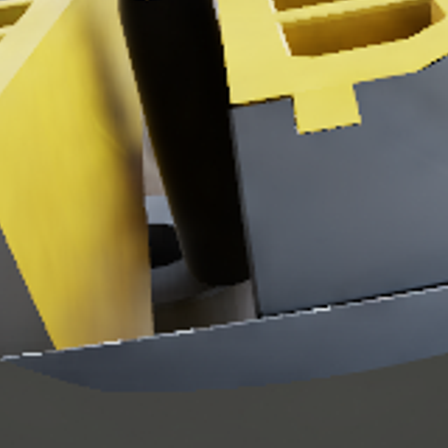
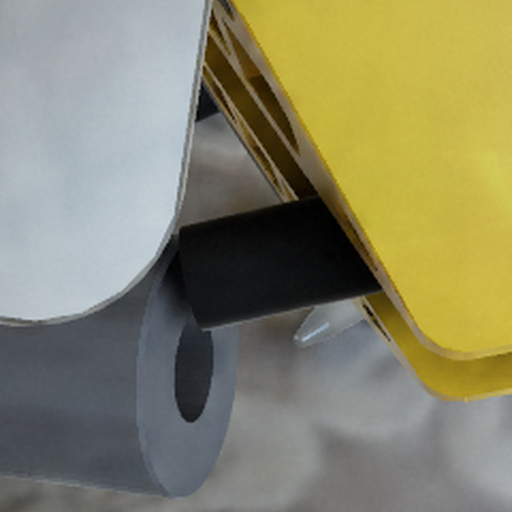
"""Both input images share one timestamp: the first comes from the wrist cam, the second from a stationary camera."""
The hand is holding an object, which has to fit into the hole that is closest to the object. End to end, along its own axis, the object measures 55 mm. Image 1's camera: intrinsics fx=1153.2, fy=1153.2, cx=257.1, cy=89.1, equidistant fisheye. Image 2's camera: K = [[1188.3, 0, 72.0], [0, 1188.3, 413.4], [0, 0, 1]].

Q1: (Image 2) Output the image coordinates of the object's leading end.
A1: [193, 278]
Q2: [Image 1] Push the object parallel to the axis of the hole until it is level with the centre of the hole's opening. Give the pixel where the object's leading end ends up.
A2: [228, 268]
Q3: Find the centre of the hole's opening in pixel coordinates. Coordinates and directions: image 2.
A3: [195, 368]
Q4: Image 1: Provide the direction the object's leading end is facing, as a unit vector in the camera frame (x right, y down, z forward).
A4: [0.15, 0.76, 0.63]
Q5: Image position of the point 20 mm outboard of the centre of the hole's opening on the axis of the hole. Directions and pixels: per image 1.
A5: [130, 96]
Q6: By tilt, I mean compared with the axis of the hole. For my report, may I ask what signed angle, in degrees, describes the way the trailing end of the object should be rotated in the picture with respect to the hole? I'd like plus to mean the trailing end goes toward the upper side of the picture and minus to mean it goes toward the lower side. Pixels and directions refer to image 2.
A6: -15°
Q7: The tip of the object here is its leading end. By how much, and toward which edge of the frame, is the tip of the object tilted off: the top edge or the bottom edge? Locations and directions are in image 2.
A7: 15° toward the bottom edge
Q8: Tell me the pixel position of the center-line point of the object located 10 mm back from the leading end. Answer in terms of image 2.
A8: [292, 256]
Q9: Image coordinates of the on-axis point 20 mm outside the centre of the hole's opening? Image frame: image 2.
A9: [382, 382]
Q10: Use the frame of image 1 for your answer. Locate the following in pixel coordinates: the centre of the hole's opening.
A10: [147, 245]
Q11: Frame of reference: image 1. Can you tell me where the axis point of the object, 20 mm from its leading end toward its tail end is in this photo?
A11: [194, 126]
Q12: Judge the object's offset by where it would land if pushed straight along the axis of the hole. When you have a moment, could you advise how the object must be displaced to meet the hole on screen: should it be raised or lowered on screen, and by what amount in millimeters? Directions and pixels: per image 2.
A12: Lowered, 9 mm
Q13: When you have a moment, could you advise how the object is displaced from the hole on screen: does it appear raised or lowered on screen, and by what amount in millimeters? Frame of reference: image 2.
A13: Raised, 9 mm
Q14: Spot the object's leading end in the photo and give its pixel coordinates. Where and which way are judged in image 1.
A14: [226, 252]
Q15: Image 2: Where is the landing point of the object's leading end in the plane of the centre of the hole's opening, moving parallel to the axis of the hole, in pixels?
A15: [172, 277]
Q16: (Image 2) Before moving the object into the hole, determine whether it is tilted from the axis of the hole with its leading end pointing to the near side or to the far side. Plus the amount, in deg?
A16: 11° to the near side
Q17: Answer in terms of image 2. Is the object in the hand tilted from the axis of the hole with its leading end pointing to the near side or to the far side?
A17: near side
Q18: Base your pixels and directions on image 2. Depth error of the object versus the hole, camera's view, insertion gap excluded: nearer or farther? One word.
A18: nearer
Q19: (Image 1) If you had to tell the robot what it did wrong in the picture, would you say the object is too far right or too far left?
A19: I'd say it's too far right.
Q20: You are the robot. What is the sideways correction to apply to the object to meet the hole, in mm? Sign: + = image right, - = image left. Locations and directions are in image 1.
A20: -9 mm
